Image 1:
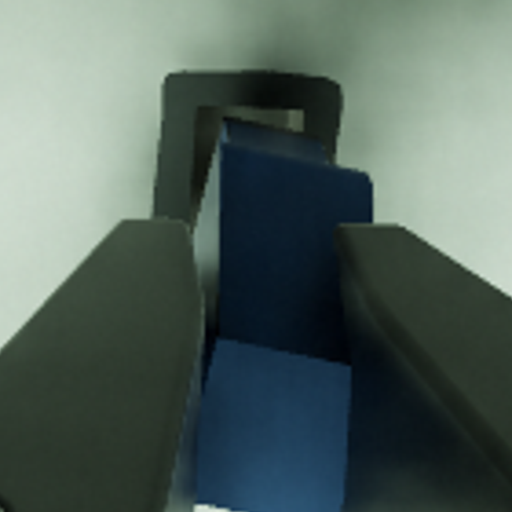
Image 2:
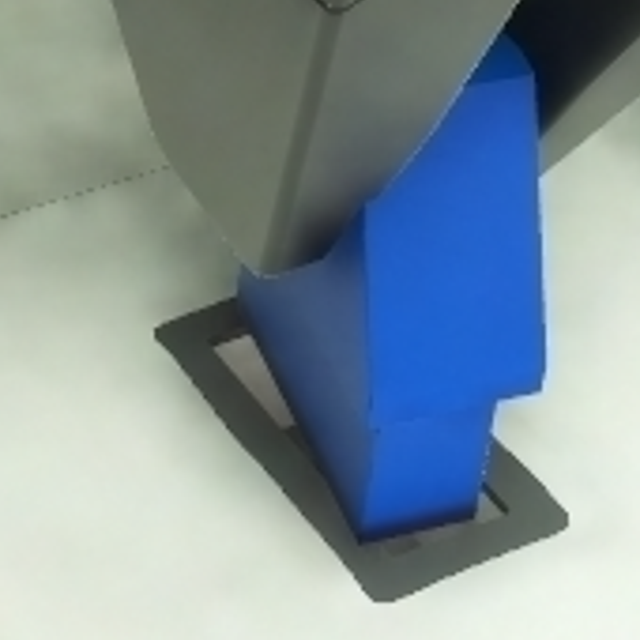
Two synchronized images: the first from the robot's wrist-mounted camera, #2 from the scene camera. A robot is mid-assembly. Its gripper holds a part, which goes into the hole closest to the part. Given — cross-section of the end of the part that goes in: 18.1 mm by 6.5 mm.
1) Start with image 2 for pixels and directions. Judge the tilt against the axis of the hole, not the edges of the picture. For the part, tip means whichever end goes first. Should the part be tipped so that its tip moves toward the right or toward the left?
Its tip should move toward the right.

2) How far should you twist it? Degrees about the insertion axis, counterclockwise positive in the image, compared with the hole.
+9

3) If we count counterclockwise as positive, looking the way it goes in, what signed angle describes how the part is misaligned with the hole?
-9°

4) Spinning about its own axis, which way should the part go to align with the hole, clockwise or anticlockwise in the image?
It should go anticlockwise.

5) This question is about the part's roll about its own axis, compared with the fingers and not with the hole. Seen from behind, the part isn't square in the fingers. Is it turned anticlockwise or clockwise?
clockwise

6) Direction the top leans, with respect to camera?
Toward the camera.

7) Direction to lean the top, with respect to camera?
Away from the camera.
